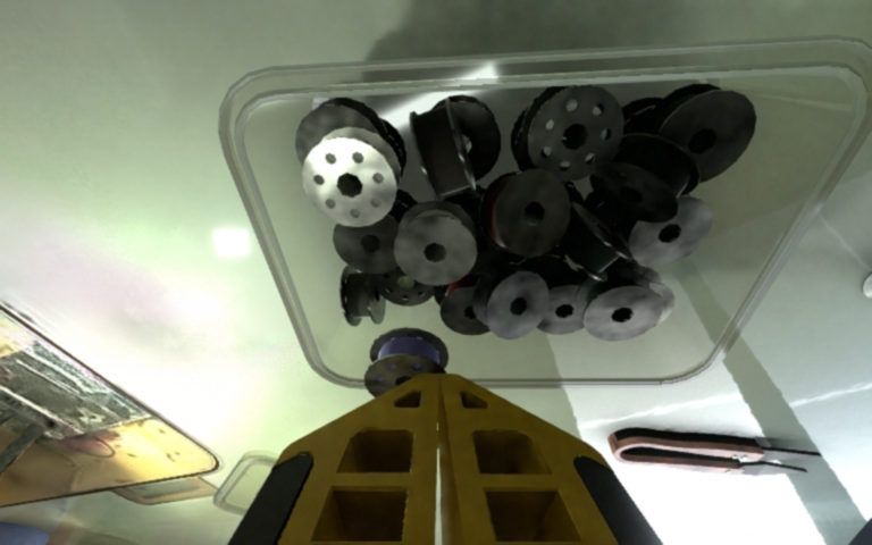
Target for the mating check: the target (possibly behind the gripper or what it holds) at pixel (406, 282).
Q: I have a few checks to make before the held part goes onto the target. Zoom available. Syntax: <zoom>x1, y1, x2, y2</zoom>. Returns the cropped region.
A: <zoom>270, 210, 500, 440</zoom>
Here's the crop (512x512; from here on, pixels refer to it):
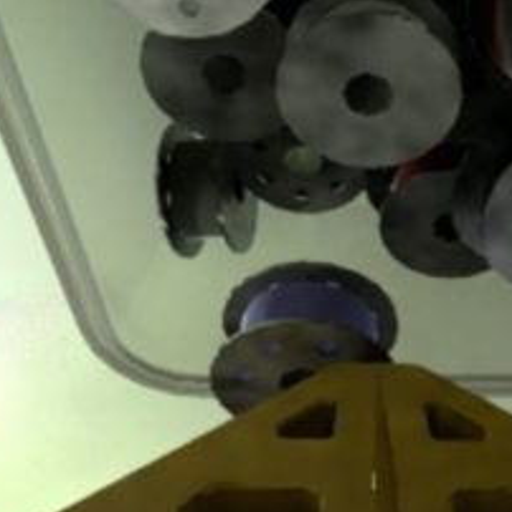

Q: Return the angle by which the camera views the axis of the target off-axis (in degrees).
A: 39

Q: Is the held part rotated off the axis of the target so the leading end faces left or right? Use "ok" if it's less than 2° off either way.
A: ok

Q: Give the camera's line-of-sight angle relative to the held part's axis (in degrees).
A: 50

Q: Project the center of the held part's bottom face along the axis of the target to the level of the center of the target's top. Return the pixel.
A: x=329, y=167

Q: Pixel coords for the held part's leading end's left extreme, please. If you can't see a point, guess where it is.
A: x=222, y=312

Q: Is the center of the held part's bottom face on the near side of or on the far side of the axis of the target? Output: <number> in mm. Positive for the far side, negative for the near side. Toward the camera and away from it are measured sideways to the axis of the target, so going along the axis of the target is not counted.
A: 0.4

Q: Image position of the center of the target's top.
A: x=303, y=161

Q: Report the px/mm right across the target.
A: 6.8

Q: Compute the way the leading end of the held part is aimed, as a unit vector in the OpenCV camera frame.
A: [0.02, -0.59, 0.80]

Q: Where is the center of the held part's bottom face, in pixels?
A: x=310, y=323
